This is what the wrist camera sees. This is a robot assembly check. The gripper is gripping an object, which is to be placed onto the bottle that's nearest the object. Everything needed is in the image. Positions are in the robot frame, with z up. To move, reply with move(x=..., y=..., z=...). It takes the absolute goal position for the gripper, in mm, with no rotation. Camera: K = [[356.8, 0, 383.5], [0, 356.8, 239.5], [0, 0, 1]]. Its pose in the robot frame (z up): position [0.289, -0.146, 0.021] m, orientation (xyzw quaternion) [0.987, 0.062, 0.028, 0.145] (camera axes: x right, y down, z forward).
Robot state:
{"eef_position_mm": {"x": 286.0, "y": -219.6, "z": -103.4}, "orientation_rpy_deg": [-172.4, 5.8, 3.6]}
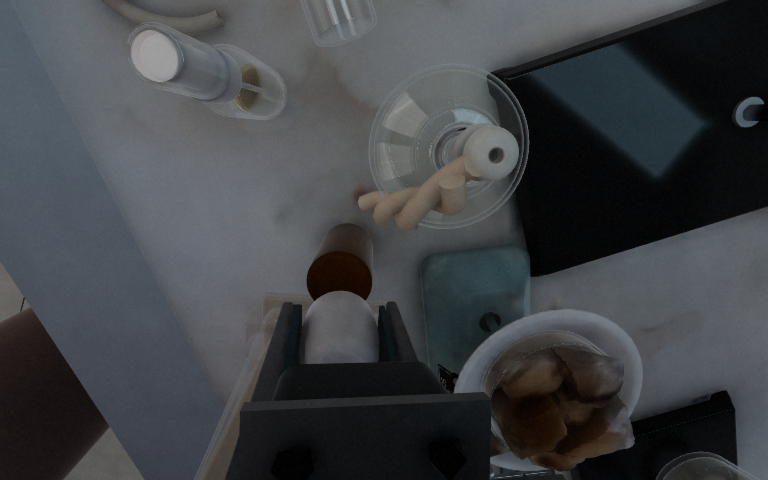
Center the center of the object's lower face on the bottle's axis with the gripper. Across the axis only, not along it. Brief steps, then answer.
Now at {"x": 286.0, "y": -219.6, "z": -103.4}
Move by {"x": -2.7, "y": 8.0, "z": 0.0}
x: 286.0 - 2.7 = 283.3
y: -219.6 + 8.0 = -211.6
z: -103.4 + 0.0 = -103.4
Answer: move(x=283.3, y=-211.6, z=-103.4)
